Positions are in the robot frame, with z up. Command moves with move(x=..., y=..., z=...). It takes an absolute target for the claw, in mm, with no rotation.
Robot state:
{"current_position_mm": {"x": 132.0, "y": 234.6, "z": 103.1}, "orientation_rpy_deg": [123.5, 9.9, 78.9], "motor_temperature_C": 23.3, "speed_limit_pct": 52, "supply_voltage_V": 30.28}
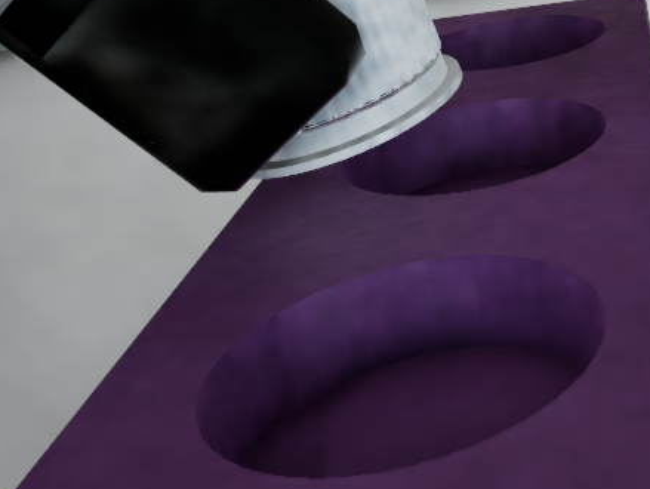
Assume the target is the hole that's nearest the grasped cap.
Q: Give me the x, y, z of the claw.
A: {"x": 132.0, "y": 234.6, "z": 103.1}
